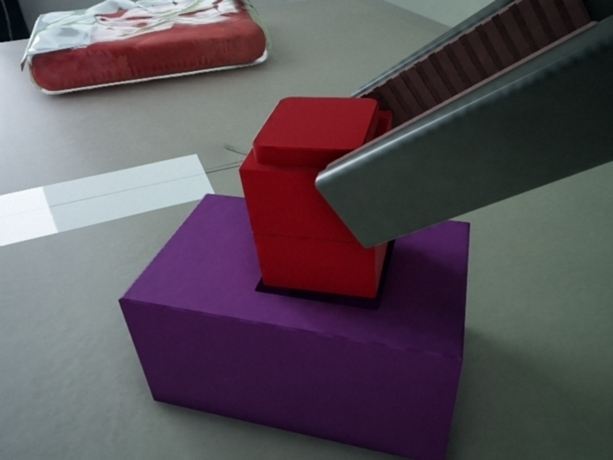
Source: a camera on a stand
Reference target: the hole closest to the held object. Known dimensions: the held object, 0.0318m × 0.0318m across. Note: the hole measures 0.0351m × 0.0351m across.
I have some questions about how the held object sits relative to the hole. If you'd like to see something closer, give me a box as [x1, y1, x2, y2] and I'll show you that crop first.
[130, 90, 480, 440]
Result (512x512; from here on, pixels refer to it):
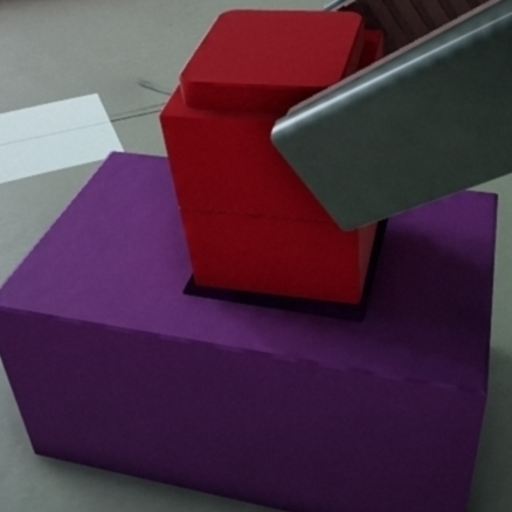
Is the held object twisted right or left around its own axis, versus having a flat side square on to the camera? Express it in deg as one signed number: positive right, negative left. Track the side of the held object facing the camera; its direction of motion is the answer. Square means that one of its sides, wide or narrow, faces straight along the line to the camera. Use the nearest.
-17
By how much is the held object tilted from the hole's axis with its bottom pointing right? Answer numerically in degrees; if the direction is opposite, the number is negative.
3
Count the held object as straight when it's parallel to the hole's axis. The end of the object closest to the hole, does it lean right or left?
It leans right.
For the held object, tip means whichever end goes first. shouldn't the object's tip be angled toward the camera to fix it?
yes
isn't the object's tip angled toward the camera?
no
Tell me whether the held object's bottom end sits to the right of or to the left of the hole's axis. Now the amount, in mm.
right, 0.4 mm
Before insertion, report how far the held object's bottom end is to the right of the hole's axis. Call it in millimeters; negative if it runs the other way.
0.4
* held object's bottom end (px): (293, 238)
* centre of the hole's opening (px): (292, 249)
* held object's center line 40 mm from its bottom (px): (275, 61)
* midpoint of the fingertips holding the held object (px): (342, 102)
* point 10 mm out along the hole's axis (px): (290, 210)
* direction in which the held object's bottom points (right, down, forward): [0.10, 0.77, 0.62]
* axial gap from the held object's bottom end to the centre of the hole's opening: 2.9 mm
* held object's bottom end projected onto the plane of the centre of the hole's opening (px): (294, 250)
